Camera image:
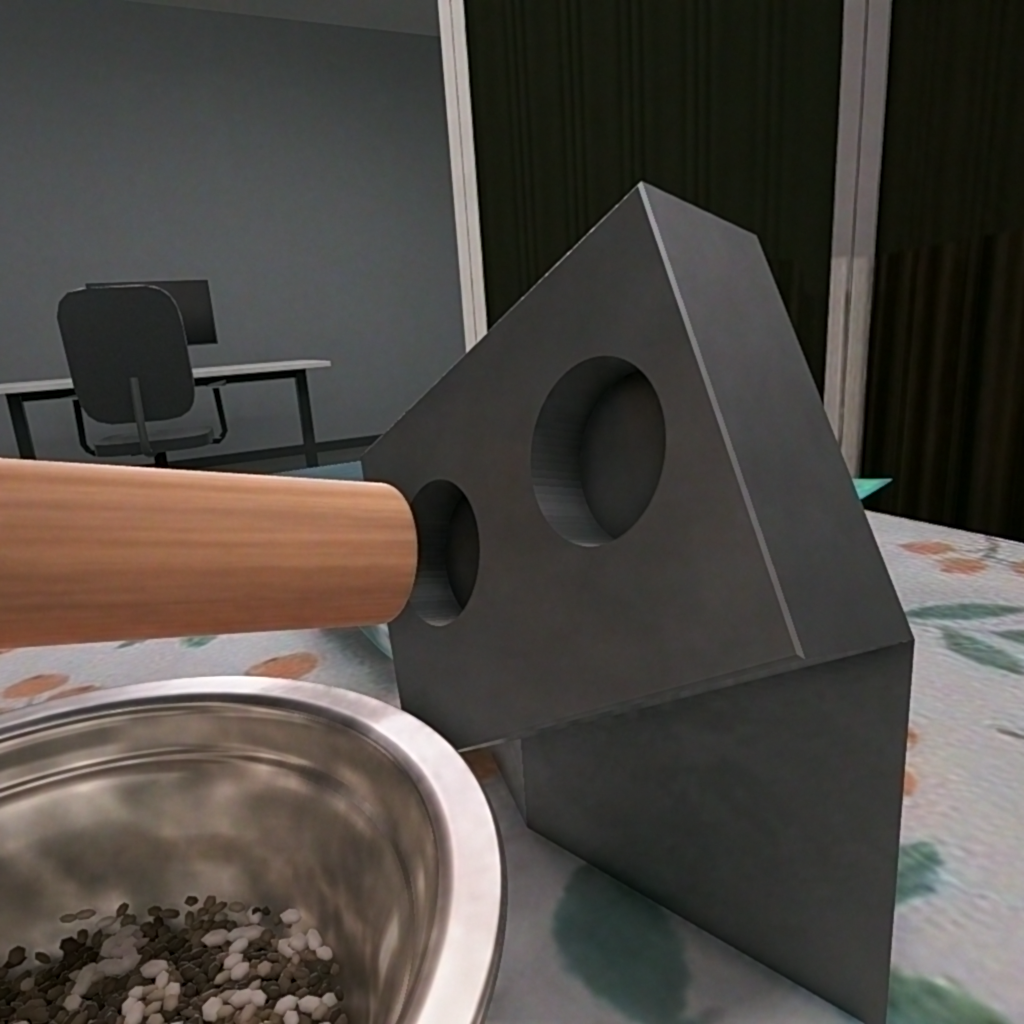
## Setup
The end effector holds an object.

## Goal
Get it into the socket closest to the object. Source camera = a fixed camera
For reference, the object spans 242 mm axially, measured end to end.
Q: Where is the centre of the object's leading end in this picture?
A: [384, 553]
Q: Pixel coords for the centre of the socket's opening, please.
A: [437, 552]
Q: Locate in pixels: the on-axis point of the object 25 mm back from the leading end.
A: [251, 554]
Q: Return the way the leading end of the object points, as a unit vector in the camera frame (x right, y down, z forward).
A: [0.78, 0.03, 0.62]
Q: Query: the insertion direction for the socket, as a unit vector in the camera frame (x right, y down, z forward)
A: [0.78, 0.03, 0.63]
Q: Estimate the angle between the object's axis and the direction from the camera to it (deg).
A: 62
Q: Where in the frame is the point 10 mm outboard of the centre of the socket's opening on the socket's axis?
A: [391, 552]
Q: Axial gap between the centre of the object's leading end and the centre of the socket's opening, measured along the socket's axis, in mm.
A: 9 mm
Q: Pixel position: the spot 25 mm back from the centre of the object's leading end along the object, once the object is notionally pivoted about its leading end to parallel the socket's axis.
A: [252, 554]
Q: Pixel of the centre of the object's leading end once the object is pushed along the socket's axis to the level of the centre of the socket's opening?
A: [424, 553]
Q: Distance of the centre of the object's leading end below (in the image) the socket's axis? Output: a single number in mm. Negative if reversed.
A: 0
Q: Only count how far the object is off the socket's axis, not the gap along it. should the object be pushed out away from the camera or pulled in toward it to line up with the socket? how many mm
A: pulled in toward the camera, 5 mm
